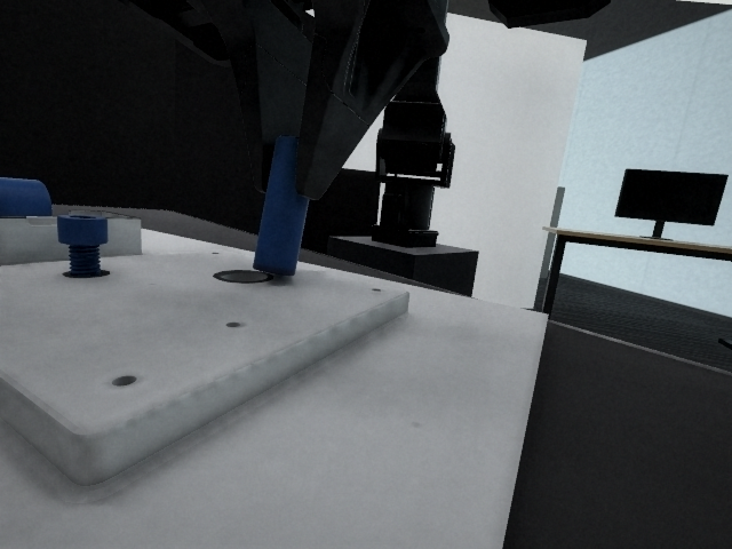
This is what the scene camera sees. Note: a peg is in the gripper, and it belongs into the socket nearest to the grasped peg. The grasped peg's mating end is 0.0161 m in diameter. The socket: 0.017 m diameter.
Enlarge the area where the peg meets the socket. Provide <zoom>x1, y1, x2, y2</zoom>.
<zoom>110, 90, 360, 340</zoom>
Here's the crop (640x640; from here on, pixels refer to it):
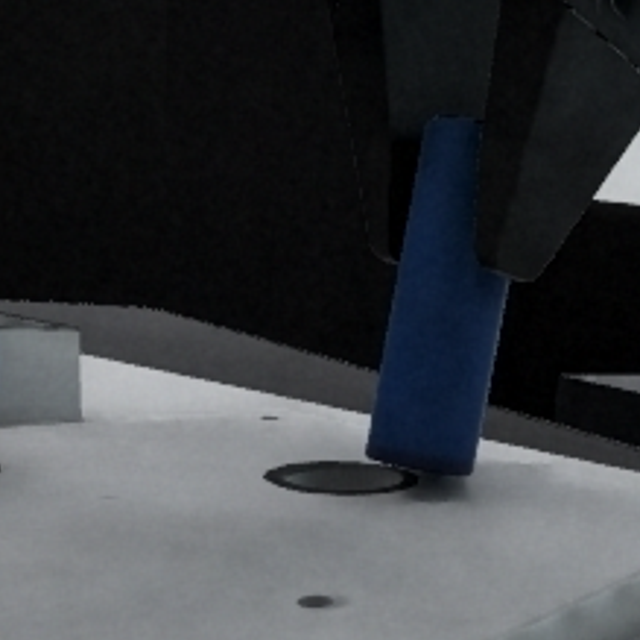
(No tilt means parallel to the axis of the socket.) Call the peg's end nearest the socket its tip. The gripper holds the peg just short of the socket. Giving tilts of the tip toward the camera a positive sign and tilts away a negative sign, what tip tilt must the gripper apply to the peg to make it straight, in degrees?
-7.7°
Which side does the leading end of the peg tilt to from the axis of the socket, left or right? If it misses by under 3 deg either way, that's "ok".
Left
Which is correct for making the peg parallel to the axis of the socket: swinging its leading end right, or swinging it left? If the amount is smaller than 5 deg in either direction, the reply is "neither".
Right
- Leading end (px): [419, 467]
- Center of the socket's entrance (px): [343, 476]
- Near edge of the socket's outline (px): [340, 490]
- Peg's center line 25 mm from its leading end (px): [449, 302]
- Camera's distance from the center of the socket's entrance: 14.5 cm
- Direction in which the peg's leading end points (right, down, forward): [-0.19, 0.98, 0.03]
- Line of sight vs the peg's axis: 85.8 deg
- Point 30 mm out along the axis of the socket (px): [350, 270]
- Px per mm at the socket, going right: 7.1
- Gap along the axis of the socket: 0.0022 m
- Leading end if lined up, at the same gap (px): [344, 461]
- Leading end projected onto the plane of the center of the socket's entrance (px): [418, 481]
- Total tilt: 10.8 deg
